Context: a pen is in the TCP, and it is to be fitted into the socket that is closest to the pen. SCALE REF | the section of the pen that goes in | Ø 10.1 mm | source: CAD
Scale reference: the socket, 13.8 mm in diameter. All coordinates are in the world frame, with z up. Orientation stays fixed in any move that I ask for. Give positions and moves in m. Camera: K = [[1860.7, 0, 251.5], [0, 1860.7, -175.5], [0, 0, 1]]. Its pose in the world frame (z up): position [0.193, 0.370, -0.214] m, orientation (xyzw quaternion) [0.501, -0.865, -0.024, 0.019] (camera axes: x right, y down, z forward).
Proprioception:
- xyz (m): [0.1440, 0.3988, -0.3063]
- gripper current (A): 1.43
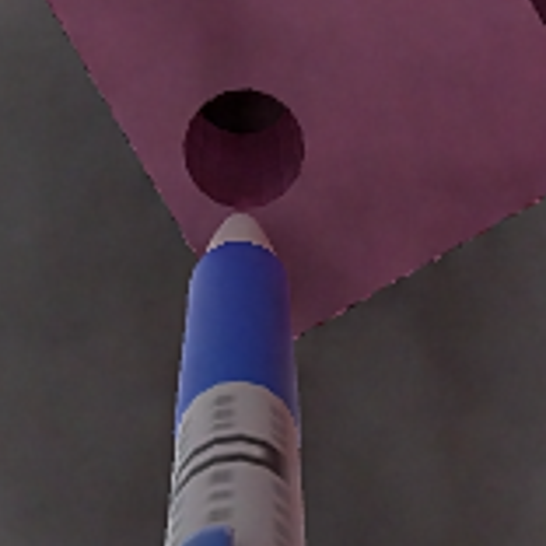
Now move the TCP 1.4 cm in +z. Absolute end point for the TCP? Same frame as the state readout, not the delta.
[0.1440, 0.3988, -0.2923]
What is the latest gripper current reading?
1.43 A
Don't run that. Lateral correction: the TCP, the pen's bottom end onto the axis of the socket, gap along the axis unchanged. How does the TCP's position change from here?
[0.0074, -0.0047, 0.0000]
